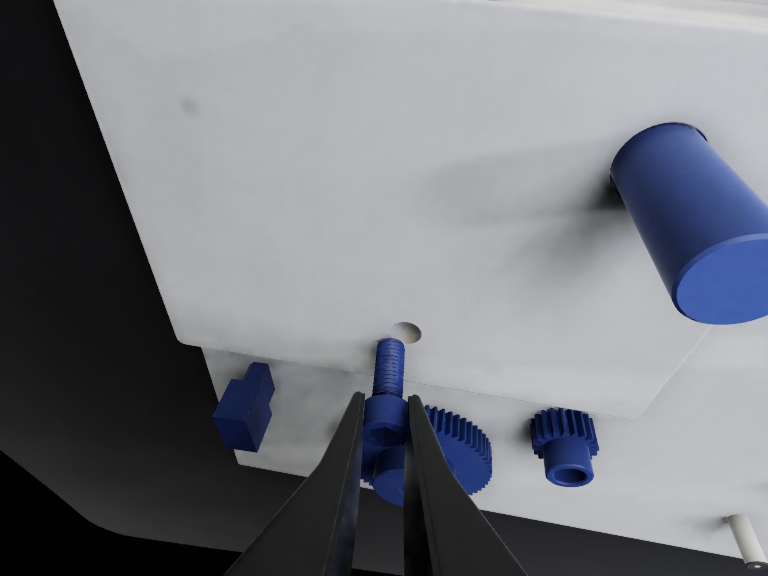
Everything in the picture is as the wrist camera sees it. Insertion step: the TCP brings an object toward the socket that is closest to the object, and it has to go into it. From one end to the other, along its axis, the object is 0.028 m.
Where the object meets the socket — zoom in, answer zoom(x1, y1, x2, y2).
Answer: zoom(350, 300, 500, 450)
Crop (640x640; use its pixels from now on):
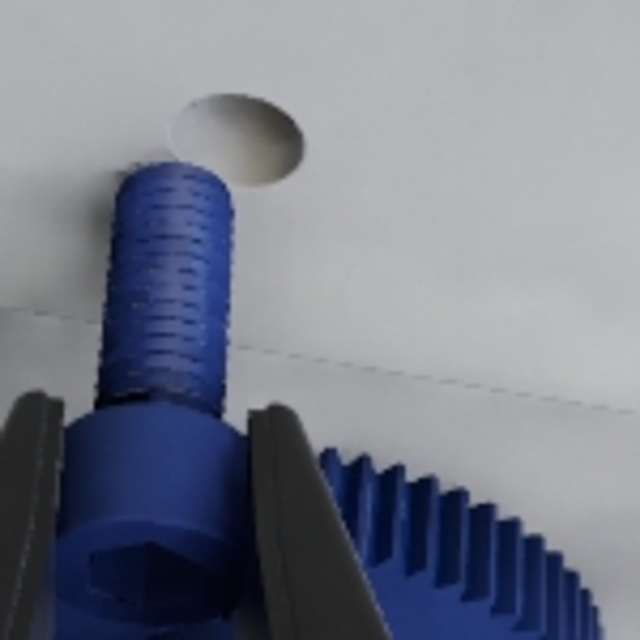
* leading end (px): (175, 200)
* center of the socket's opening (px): (236, 143)
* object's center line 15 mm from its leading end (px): (161, 385)
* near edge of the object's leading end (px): (181, 161)
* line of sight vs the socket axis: 47°
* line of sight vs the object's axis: 52°
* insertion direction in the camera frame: [0.15, -0.65, 0.74]
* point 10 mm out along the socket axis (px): (218, 257)
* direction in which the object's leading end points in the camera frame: [0.07, -0.69, 0.72]
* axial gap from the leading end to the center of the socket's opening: 1 mm
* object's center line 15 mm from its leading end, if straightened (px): (141, 377)
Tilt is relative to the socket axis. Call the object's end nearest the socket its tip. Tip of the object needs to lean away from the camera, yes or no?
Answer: Yes
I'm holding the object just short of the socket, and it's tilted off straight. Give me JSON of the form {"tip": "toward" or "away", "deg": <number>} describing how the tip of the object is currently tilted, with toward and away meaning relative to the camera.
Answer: {"tip": "toward", "deg": 2}
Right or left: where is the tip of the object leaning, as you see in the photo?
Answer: left
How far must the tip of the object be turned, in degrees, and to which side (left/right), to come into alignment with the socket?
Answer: 5 degrees, right
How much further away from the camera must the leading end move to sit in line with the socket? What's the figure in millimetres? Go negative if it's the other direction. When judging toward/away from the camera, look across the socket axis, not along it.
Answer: -6
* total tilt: 6°
